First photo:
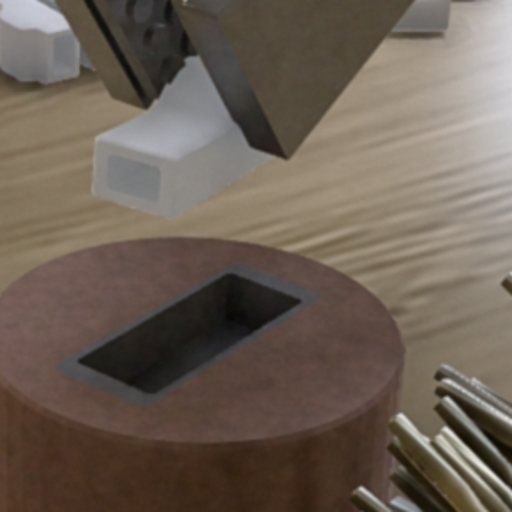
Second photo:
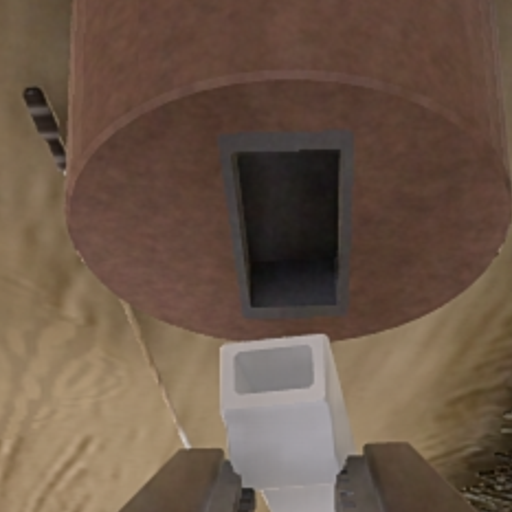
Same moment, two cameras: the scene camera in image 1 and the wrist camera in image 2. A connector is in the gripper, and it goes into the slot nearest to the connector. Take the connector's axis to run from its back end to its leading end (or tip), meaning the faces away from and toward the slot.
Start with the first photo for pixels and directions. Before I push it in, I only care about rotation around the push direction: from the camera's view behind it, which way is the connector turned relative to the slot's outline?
Counterclockwise
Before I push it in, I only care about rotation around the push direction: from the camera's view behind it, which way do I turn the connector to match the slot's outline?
Clockwise
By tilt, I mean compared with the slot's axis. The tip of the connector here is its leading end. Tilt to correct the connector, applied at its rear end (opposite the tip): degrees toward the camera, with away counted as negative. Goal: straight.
3°
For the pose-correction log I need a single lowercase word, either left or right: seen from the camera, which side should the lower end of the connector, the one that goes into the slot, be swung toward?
right
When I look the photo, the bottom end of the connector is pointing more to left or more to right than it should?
left
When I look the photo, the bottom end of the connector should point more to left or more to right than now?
right
